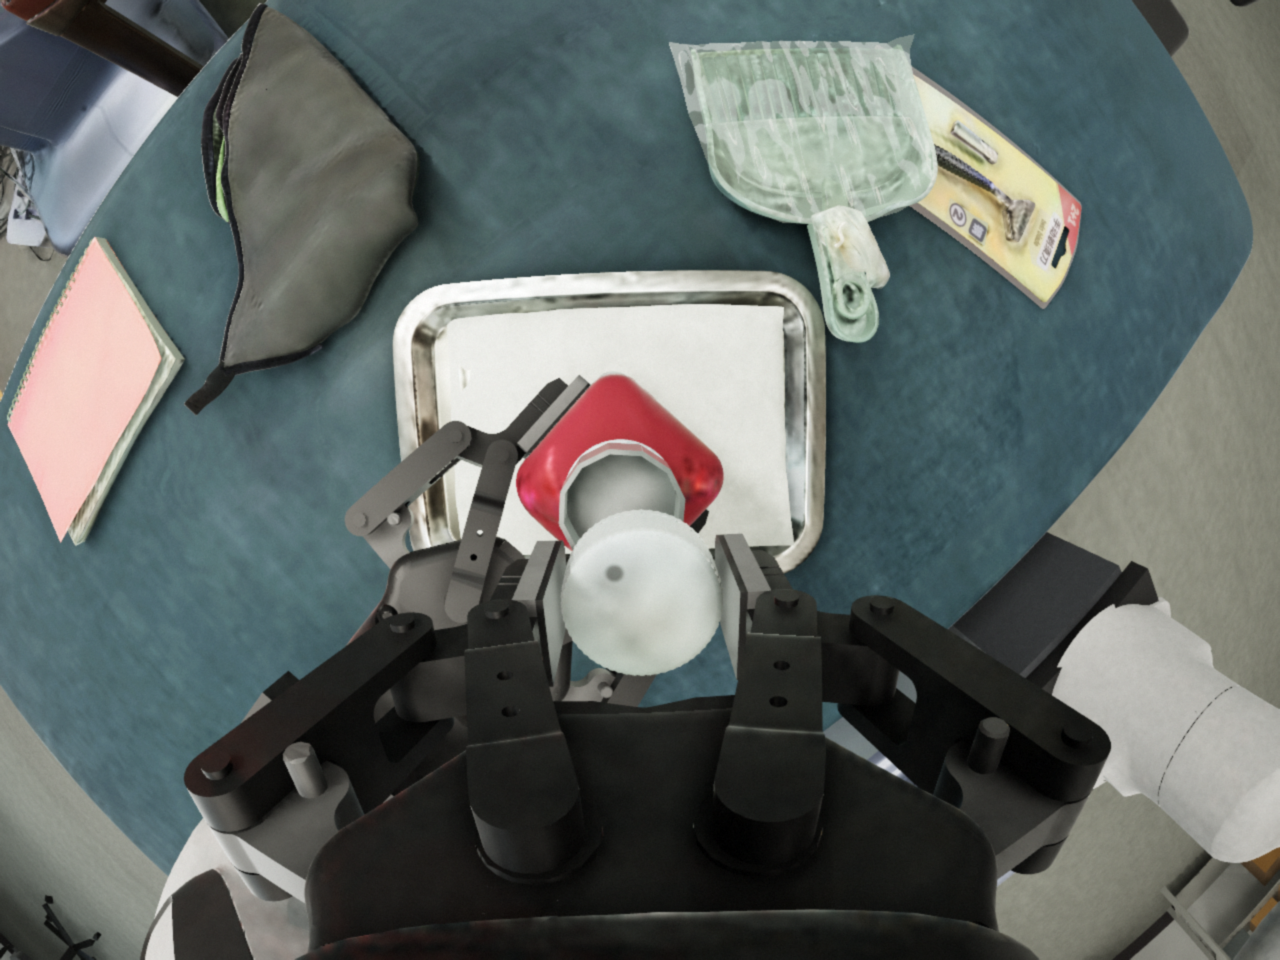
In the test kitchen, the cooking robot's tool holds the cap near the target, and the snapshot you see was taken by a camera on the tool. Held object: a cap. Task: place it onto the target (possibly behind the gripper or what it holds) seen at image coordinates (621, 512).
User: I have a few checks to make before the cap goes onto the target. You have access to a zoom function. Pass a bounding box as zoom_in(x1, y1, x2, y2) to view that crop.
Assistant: zoom_in(450, 370, 860, 780)
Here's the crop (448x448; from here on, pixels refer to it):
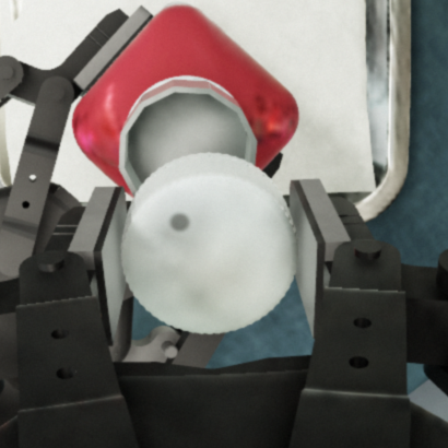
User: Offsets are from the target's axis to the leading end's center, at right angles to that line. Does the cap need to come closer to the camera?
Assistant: Yes.
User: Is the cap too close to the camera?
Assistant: No.
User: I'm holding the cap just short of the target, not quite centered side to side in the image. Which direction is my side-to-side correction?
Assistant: Leftward.
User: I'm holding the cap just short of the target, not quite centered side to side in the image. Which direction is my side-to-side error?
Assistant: Rightward.
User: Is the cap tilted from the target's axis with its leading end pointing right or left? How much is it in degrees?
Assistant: 1 degree right
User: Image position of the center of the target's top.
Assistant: (187, 155)
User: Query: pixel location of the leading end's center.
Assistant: (208, 230)
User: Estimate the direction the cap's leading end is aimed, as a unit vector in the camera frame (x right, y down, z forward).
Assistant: [-0.03, -0.21, 0.98]
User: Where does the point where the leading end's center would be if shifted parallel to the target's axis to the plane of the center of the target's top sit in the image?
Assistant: (207, 222)
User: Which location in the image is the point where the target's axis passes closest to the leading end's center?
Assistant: (187, 160)
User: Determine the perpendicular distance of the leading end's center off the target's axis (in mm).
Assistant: 19
